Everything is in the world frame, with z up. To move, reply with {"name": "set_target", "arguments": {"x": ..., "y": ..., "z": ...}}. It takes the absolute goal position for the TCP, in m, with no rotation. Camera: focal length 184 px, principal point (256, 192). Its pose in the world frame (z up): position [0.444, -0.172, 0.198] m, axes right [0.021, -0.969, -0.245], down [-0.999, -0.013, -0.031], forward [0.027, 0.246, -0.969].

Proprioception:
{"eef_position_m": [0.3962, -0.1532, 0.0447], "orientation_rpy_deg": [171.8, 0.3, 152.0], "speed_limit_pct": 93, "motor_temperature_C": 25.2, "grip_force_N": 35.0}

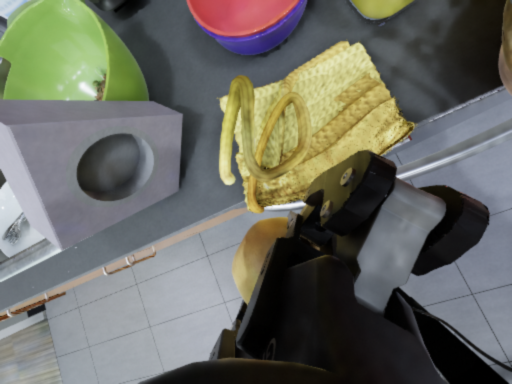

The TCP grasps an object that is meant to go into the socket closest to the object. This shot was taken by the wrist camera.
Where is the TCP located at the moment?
[0.3962, -0.1532, 0.0447]
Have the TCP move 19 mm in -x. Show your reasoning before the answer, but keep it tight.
Now at [0.3962, -0.1532, 0.0447]
Move by [-0.0190, 0.0000, 0.0000]
x: 0.3962 - 0.0190 = 0.3772
y: -0.1532 + 0.0000 = -0.1532
z: 0.0447 + 0.0000 = 0.0447
So: {"name": "set_target", "arguments": {"x": 0.3772, "y": -0.1532, "z": 0.0447}}
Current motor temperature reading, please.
25.2 C
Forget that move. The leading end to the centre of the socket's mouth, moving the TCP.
{"name": "set_target", "arguments": {"x": 0.4535, "y": -0.0396, "z": 0.0457}}
